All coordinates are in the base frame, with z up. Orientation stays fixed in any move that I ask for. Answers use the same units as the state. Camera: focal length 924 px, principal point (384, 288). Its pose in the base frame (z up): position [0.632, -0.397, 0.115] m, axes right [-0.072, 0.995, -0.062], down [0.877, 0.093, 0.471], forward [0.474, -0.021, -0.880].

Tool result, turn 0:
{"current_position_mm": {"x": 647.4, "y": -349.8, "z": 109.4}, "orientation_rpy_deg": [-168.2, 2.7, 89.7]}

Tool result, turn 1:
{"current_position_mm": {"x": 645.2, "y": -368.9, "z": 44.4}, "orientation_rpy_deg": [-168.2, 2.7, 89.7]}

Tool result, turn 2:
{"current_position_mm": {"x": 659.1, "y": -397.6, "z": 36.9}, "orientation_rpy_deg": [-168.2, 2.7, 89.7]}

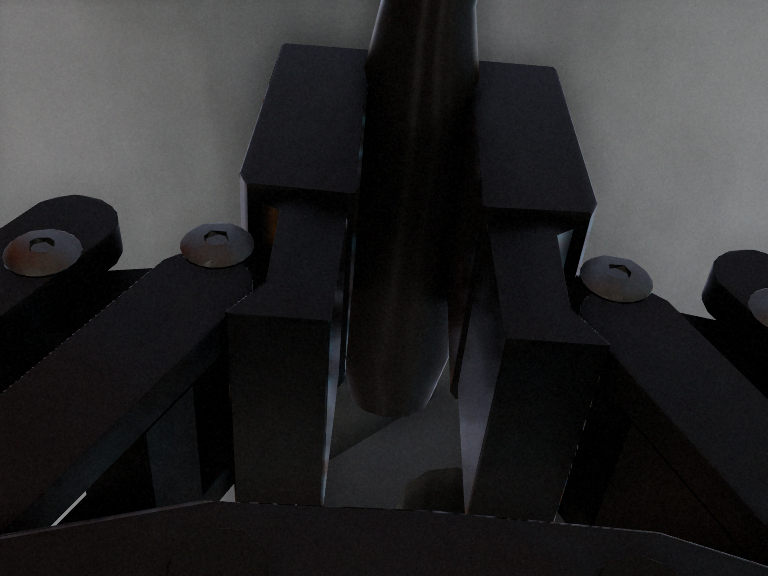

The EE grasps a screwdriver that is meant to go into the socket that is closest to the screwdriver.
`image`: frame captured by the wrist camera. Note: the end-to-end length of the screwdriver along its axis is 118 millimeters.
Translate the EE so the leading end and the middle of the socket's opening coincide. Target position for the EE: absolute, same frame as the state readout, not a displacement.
{"x": 676.5, "y": -389.3, "z": 32.6}

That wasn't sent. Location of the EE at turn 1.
{"x": 645.2, "y": -368.9, "z": 44.4}

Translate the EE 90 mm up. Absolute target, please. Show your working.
Now at {"x": 659.1, "y": -397.6, "z": 36.9}
Move by {"x": 0.0, "y": 0.0, "z": 90.0}
x: 659.1 + 0.0 = 659.1
y: -397.6 + 0.0 = -397.6
z: 36.9 + 90.0 = 126.9
=> {"x": 659.1, "y": -397.6, "z": 126.9}
